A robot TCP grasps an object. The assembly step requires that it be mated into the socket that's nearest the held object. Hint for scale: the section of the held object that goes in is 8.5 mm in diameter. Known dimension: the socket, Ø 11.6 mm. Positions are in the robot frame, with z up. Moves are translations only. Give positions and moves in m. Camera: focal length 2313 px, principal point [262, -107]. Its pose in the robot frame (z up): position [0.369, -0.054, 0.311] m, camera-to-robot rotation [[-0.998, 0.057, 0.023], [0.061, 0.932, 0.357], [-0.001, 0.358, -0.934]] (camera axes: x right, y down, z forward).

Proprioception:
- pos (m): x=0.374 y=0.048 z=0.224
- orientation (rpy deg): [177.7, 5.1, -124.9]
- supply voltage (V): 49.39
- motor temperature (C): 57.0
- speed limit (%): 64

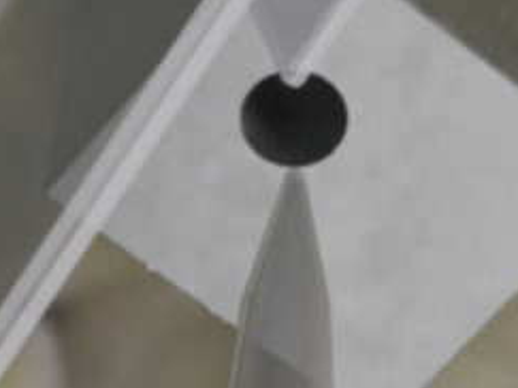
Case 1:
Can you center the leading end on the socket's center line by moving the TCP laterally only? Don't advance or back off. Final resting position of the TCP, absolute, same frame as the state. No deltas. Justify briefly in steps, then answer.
Now at x=0.374 y=0.048 z=0.224
Move by x=0.000 y=-0.006 z=0.000
x: 0.374 + 0.000 = 0.374
y: 0.048 - 0.006 = 0.042
z: 0.224 + 0.000 = 0.224
Final answer: x=0.374 y=0.042 z=0.224
